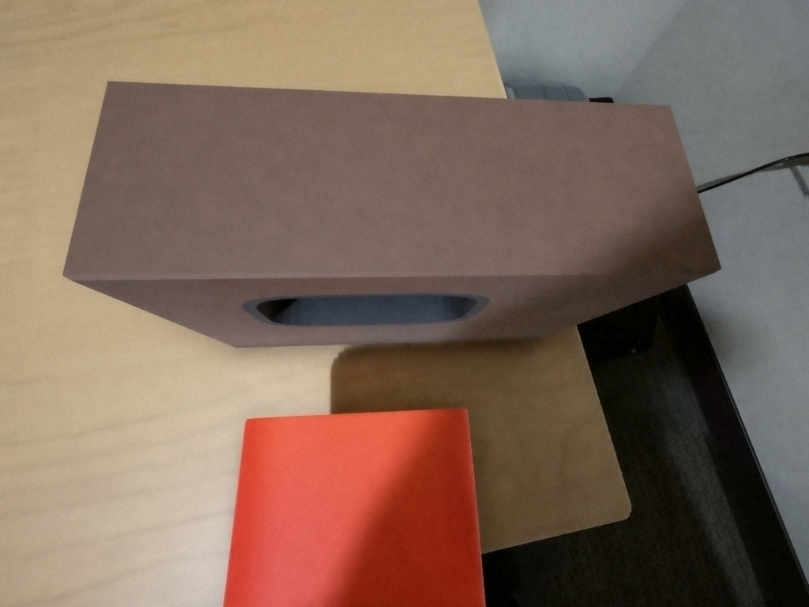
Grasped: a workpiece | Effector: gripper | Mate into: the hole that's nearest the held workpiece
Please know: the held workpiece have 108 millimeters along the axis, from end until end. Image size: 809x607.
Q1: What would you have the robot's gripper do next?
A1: Swing the workpiece's tail end 5 degrees away from the viewer, pivoting on its leading end. Shift the workpiece 2.3 mm to the right and 1.3 mm toward the viewer. Then push it straight in.
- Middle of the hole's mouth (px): [370, 312]
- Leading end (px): [360, 413]
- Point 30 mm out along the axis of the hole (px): [373, 469]
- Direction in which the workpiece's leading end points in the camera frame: [-0.04, -0.94, 0.35]
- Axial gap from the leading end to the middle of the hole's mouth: 20.1 mm
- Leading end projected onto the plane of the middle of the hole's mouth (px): [359, 314]
